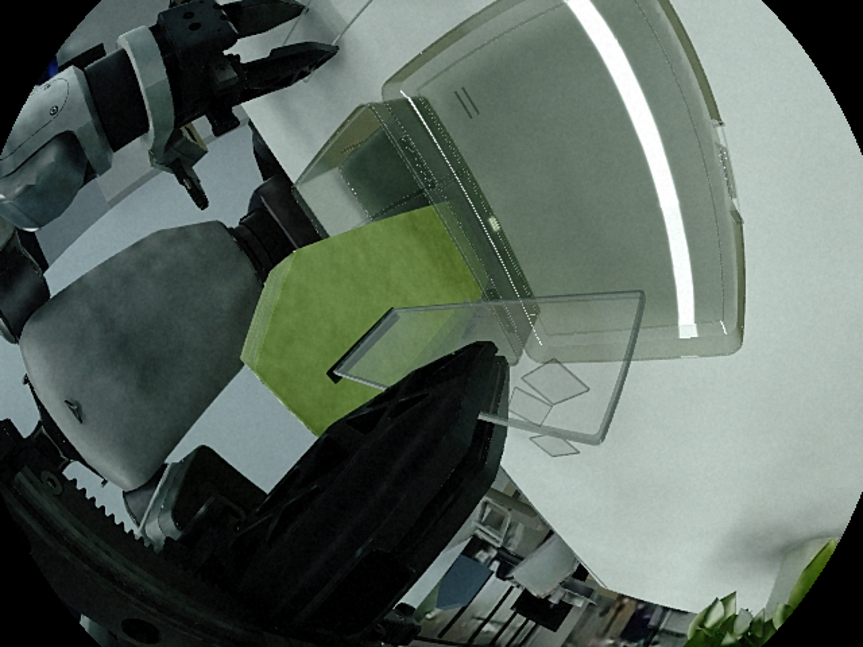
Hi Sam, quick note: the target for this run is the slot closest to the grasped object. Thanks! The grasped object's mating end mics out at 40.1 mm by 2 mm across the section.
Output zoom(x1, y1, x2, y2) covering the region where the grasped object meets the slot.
zoom(200, 110, 680, 590)
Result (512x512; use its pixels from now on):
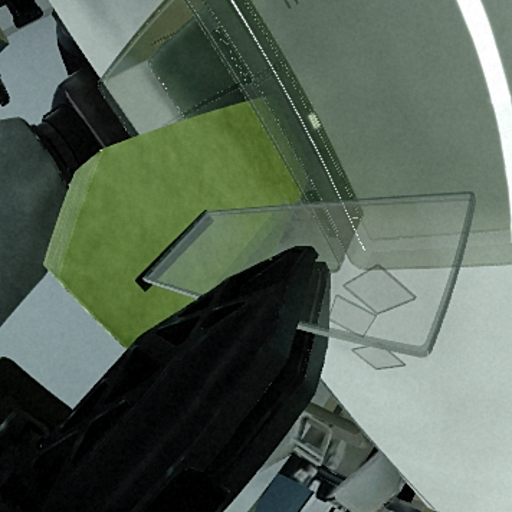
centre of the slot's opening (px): (176, 248)
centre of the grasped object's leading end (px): (176, 244)
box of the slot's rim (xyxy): [134, 208, 214, 292]
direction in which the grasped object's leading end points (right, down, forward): [-0.63, 0.01, 0.78]
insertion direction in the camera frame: [-0.64, 0.01, 0.77]
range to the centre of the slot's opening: 14.5 cm
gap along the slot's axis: 3.0 mm
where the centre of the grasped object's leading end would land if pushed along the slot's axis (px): (172, 244)
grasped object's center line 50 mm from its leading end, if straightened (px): (256, 250)
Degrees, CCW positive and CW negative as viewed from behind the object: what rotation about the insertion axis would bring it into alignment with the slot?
-2°
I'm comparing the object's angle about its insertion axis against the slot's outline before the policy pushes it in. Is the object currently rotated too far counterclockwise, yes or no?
Yes.
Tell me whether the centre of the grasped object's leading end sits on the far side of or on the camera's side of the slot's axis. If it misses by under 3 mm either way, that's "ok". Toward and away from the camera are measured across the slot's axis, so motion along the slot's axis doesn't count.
ok
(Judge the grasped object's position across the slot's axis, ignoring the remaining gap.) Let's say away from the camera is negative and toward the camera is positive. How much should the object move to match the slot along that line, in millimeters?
-1.8 mm
